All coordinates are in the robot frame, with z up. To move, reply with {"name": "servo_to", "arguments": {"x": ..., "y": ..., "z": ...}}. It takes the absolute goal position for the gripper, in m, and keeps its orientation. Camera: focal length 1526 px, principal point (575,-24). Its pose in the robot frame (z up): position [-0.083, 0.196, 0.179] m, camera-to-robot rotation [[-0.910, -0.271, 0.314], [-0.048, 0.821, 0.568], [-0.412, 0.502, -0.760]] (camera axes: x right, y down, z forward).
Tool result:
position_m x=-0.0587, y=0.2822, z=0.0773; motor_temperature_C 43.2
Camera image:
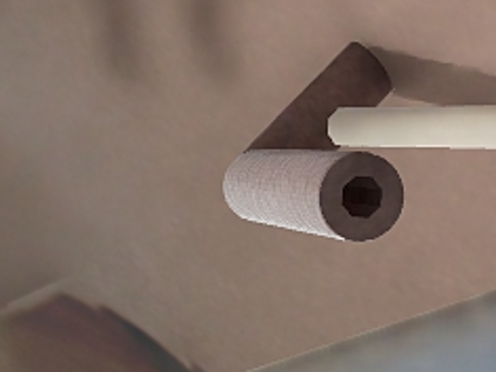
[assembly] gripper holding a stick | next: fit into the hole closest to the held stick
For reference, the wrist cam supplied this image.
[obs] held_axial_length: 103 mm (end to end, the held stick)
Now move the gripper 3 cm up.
{"name": "servo_to", "arguments": {"x": -0.0587, "y": 0.2822, "z": 0.1073}}
